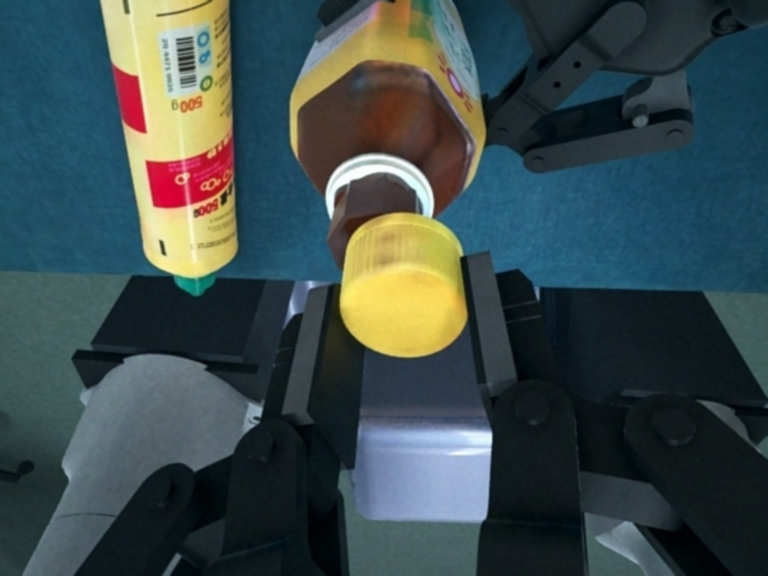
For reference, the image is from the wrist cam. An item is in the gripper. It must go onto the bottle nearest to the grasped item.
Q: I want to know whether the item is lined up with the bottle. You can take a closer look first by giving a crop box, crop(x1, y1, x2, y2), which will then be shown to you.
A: crop(250, 100, 520, 370)
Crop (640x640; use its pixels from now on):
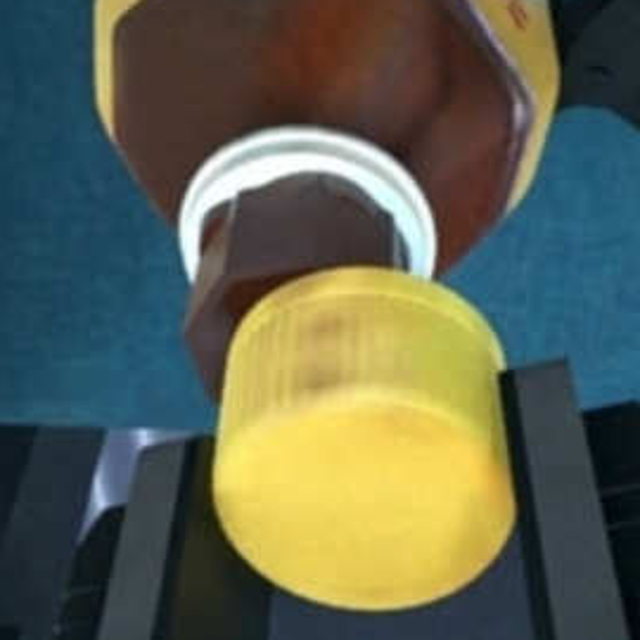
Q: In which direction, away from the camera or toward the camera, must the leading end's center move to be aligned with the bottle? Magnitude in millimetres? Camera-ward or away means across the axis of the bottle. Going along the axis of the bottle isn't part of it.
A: toward, 2 mm
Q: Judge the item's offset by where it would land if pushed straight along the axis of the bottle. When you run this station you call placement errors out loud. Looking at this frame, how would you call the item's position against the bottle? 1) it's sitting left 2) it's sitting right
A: 2
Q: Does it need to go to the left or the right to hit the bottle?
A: left
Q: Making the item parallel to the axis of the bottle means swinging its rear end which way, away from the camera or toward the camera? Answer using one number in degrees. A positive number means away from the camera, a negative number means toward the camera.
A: -0.3
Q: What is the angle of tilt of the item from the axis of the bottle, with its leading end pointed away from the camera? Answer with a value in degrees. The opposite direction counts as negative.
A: -0.3
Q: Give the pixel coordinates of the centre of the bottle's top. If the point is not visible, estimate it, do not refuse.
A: (297, 350)
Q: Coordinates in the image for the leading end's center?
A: (363, 384)
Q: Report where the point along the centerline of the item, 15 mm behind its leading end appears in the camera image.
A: (361, 484)
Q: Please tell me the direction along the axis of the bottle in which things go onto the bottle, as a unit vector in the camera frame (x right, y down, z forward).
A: [0.04, -0.67, 0.74]
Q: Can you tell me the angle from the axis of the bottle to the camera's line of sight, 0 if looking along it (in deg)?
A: 38.0°
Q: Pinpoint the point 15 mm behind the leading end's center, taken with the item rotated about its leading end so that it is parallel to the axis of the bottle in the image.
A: (360, 483)
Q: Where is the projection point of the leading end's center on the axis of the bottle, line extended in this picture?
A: (295, 369)
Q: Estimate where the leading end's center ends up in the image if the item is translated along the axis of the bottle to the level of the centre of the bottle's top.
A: (363, 365)
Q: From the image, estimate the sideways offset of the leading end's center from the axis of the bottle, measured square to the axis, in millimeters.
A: 7 mm
